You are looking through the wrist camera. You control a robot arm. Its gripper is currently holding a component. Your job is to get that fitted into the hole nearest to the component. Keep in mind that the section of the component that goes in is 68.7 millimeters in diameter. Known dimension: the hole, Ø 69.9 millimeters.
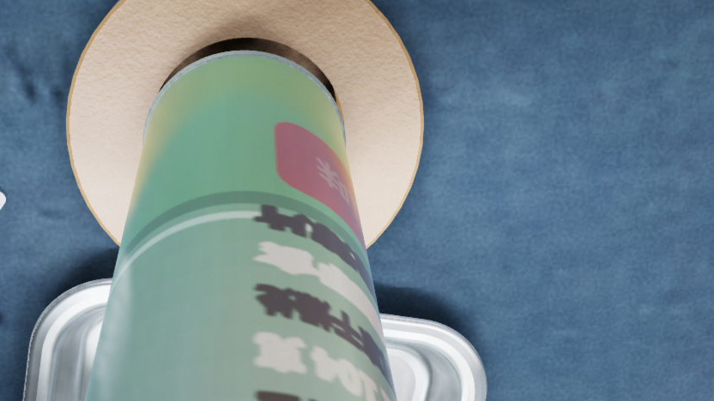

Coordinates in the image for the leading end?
(245, 144)
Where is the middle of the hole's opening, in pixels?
(247, 133)
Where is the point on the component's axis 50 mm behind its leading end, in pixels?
(244, 219)
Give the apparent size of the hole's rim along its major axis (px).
195 px
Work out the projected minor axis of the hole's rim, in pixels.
185 px
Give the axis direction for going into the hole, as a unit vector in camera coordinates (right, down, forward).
[-0.08, -0.30, 0.95]
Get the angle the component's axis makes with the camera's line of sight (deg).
26.2°
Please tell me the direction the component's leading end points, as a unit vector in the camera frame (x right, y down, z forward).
[-0.06, -0.45, 0.89]
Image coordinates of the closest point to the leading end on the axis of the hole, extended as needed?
(248, 147)
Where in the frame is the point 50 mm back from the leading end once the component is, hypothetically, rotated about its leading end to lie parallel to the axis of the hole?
(247, 193)
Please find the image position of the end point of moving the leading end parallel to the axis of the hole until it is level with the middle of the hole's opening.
(244, 130)
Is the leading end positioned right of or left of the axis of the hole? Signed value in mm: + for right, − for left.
-1.2
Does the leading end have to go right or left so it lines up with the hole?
right
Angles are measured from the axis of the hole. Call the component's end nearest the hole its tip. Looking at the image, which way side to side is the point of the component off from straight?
Right
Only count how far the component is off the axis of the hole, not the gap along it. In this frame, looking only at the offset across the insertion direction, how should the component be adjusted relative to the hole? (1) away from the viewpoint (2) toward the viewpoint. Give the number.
1
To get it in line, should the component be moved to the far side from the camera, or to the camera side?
To the far side from the camera, 1.2 mm.
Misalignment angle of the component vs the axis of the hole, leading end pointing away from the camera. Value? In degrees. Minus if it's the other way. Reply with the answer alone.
-9.6
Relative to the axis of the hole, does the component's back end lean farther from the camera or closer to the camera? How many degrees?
farther, 9.6°
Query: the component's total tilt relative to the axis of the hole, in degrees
9.7°
